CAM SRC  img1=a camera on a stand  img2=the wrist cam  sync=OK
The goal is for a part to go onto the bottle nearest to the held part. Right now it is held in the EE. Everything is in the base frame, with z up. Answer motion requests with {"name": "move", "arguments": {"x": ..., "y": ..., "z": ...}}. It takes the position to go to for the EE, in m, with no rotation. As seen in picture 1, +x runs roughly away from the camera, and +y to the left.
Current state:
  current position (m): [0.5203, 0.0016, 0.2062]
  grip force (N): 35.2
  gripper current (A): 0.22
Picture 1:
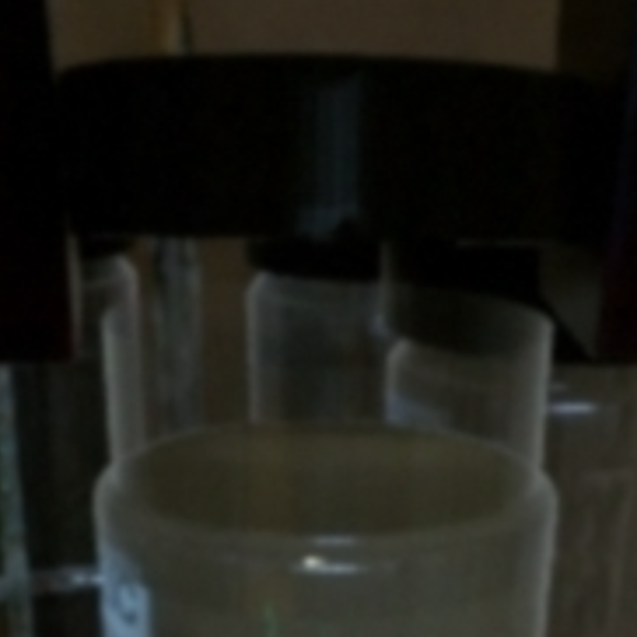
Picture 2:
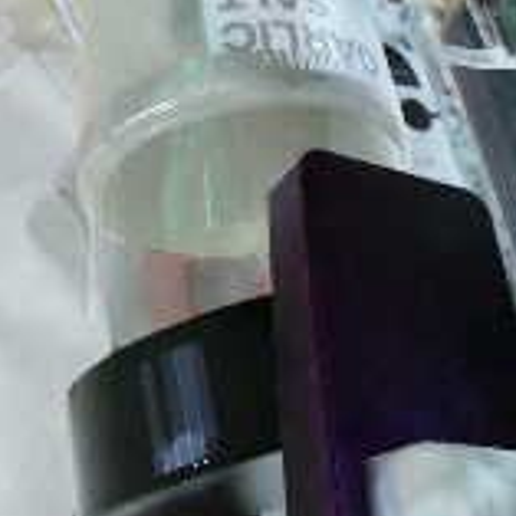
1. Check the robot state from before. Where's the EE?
[0.5203, 0.0016, 0.2062]
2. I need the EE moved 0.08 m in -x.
{"name": "move", "arguments": {"x": 0.4403, "y": 0.0016, "z": 0.2062}}
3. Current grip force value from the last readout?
35.2 N
